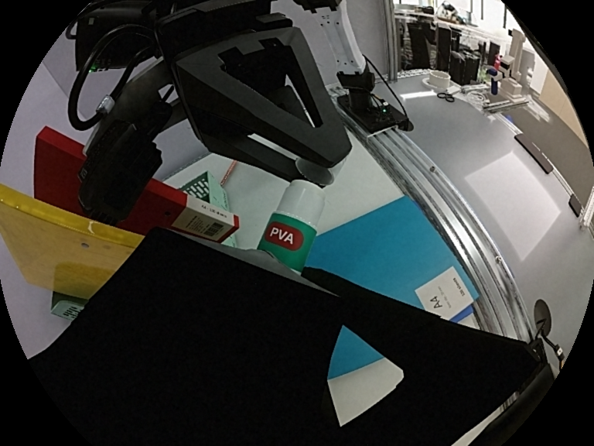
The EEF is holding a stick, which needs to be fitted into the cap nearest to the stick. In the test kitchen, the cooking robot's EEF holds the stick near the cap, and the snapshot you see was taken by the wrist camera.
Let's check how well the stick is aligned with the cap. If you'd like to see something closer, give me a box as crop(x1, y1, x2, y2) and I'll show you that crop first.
crop(210, 150, 380, 320)
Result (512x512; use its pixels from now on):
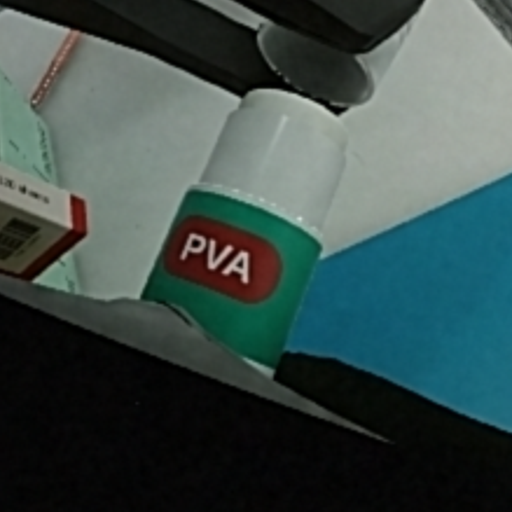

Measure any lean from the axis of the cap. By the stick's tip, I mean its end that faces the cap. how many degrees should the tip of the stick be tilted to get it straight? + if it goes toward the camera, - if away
-3°

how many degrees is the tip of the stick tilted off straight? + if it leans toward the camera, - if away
+3°

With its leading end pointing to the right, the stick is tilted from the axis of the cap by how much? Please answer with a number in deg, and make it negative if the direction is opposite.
-9

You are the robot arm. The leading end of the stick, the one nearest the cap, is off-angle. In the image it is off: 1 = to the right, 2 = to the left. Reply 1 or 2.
2

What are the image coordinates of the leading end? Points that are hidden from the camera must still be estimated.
(296, 116)

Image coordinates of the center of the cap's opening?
(314, 64)

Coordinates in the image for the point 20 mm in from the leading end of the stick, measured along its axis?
(242, 249)

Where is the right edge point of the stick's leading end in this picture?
(348, 139)

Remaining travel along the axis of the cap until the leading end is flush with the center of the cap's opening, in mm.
10.0 mm
